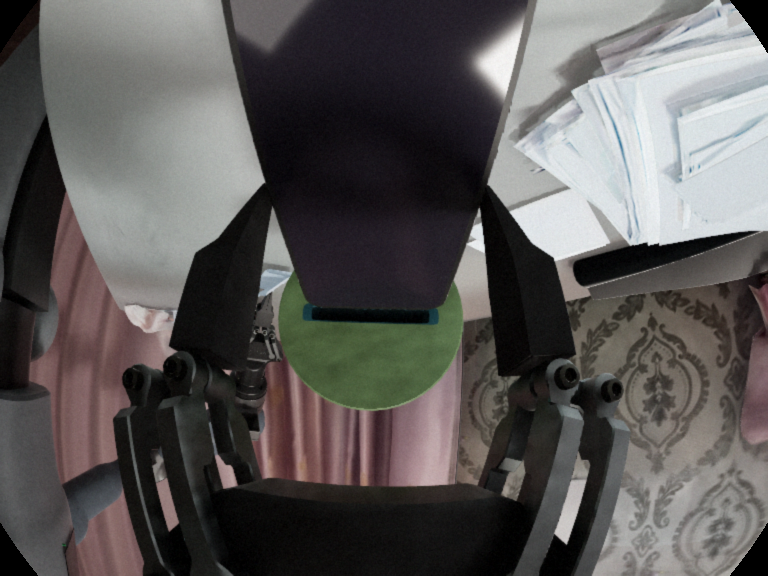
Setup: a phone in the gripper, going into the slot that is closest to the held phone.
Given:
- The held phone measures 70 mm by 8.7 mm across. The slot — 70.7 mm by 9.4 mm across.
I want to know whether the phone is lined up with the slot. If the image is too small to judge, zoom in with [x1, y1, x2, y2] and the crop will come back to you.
[120, 0, 530, 410]
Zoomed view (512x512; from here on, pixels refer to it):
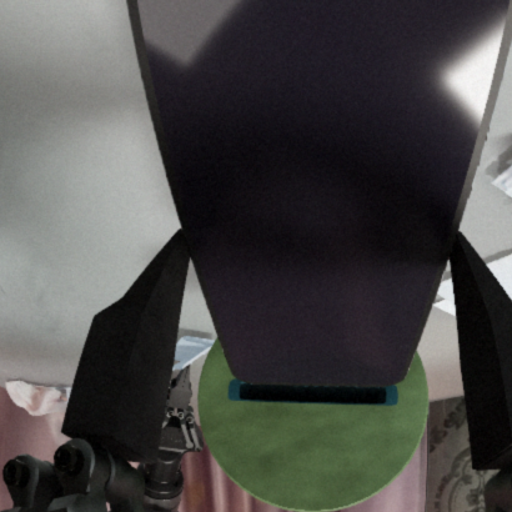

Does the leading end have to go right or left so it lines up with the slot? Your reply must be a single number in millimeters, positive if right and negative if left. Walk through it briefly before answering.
Leading end at [318, 378], slot at [312, 392]
Gap along the axis ≈ 25.2 mm
Pushed straight in, it lands at [318, 392]
Its miss has a component of 6.2 px right
Scale that way ≈ 2.11 px/mm
Offset = 6.2 / 2.11 = 2.9 mm
So: -2.9

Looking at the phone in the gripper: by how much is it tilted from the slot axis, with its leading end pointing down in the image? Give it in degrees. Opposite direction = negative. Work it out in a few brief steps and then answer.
Leading end at [318, 378]
50 mm back along its center line: [318, 298]
If it were straight, that would be at [318, 333]
The difference has a component of 37.1 px up in the image
At about 3.06 px/mm, that's 37.1 / 3.06 = 12.1 mm
Its rear end leans asin(12.1 / 50) = 14° that way, so its leading end points down in the image
So: 14

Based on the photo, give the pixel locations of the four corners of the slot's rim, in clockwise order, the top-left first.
[240, 380], [386, 384], [386, 403], [238, 399]

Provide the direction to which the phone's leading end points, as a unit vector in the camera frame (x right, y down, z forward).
[-0.02, 0.53, 0.85]

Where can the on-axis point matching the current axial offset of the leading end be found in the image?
[311, 378]

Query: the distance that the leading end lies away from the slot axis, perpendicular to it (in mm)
2.9 mm
